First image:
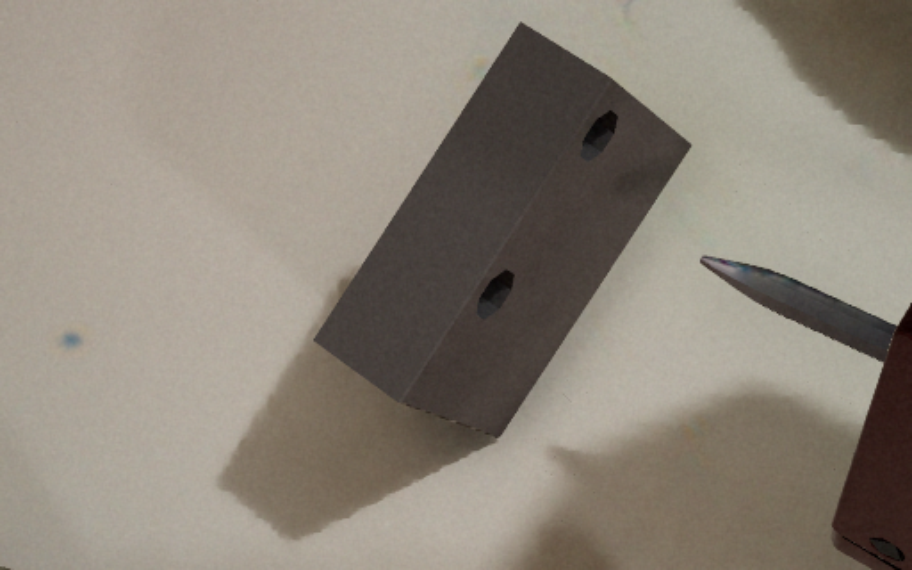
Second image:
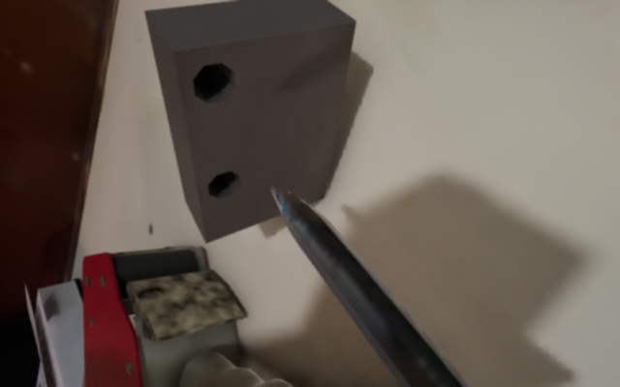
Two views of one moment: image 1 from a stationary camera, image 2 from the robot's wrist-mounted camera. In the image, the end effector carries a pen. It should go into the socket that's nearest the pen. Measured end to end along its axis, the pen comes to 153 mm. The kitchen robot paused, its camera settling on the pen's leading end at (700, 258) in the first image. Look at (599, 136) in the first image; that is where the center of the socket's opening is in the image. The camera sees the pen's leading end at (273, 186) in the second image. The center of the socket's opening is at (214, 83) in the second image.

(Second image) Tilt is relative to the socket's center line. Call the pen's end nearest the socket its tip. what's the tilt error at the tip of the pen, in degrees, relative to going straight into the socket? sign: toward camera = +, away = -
-7°

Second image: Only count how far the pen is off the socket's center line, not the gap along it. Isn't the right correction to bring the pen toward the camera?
Yes

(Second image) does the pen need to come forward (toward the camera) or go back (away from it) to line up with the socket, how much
forward, 9 mm
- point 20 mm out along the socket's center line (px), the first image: (678, 186)
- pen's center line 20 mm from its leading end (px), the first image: (792, 299)
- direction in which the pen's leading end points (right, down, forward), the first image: [-0.82, -0.39, 0.42]
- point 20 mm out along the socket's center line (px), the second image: (246, 127)
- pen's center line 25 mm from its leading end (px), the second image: (334, 257)
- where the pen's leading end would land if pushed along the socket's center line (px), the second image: (221, 113)
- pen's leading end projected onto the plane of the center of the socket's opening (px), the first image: (575, 177)

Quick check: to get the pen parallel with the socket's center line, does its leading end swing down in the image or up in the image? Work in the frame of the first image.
up

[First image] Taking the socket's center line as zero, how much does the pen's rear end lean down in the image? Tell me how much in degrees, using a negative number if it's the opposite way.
-8
